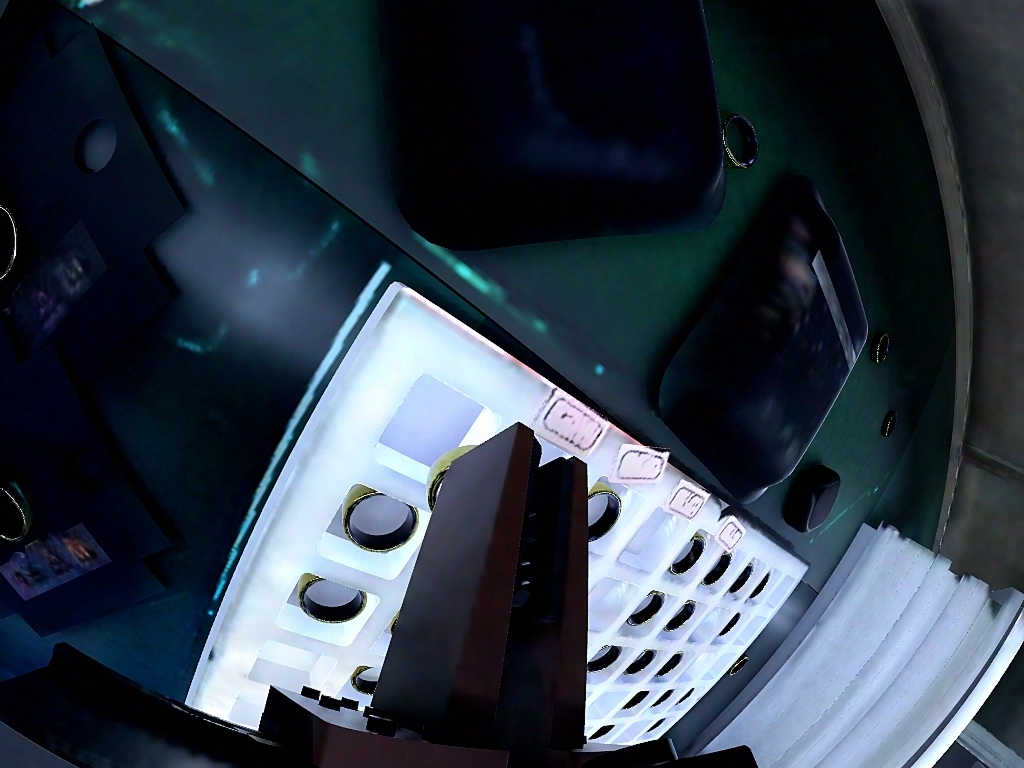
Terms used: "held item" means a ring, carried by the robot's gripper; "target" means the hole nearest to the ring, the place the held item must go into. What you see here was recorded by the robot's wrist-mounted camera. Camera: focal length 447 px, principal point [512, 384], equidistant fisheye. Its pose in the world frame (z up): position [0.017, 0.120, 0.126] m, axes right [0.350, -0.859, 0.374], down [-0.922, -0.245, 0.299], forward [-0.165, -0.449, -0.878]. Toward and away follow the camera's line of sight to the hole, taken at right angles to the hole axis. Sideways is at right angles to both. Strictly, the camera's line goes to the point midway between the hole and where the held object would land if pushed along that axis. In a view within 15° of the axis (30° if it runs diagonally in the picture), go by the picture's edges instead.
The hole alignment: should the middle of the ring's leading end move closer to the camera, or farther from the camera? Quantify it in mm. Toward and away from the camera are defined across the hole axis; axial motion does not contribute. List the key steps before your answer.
Leading end at [469, 481], hole at [437, 437]
Gap along the axis ≈ 9.1 mm
Pushed straight in, it lands at [460, 465]
Its miss has a component of 35.6 px farther from the camera
Scale that way ≈ 3.14 px/mm
Offset = 35.6 / 3.14 = 11.3 mm
Answer: closer, 11.3 mm

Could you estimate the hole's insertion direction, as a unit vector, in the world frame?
[0.00, 0.00, -1.00]

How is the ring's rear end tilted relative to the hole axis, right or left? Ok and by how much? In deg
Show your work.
Leading end at [469, 481]
10 mm back along its center line: [475, 504]
If it were straight, that would be at [481, 500]
The difference has a component of 7.0 px left
At about 4.04 px/mm, that's 7.0 / 4.04 = 1.7 mm
Its rear end leans asin(1.7 / 10) = 10° that way, so its leading end points right
Answer: left, 10°

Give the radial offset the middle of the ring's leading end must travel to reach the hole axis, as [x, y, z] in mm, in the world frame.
[6.9, 9.1, 0.0]

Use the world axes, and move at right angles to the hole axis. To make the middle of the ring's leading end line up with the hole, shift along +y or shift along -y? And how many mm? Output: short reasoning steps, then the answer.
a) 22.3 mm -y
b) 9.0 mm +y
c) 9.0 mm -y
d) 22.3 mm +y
Move right ≈ -1.4 mm, along [0.71, -0.70, 0.00]
Move farther from the camera ≈ -11.3 mm, along [-0.70, -0.71, 0.00]
y: -1.4 × -0.7 + -11.3 × -0.71 = 9.0 mm
Answer: b

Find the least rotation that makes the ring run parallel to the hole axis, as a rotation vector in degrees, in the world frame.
[6, 8, 0]

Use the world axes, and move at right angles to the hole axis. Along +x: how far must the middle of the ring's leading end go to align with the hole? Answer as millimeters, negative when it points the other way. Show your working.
Move right ≈ -1.4 mm, along [0.71, -0.70, 0.00]
Move farther from the camera ≈ -11.3 mm, along [-0.70, -0.71, 0.00]
x: -1.4 × 0.71 + -11.3 × -0.7 = 6.9 mm
Answer: 6.9
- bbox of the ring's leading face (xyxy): [425, 443, 512, 514]
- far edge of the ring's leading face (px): [487, 510]
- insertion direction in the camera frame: [-0.37, -0.30, 0.88]
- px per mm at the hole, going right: 3.7
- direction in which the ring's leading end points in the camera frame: [-0.23, -0.40, 0.89]
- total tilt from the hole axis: 10°
